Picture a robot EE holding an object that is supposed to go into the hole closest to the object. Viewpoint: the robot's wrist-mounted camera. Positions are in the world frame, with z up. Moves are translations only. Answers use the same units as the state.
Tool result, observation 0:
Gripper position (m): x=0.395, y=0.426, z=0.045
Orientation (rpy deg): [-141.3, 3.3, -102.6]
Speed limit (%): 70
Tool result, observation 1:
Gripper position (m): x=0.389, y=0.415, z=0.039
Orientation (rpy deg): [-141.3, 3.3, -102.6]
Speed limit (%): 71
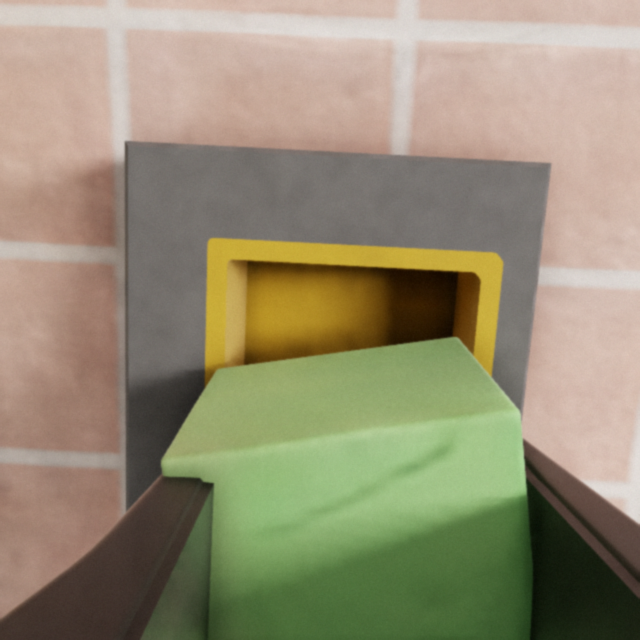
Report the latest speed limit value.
71%
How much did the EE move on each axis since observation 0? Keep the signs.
x=-0.006, y=-0.011, z=-0.006
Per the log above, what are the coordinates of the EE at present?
x=0.389, y=0.415, z=0.039
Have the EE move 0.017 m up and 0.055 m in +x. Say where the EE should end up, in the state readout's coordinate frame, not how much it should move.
x=0.444, y=0.415, z=0.056
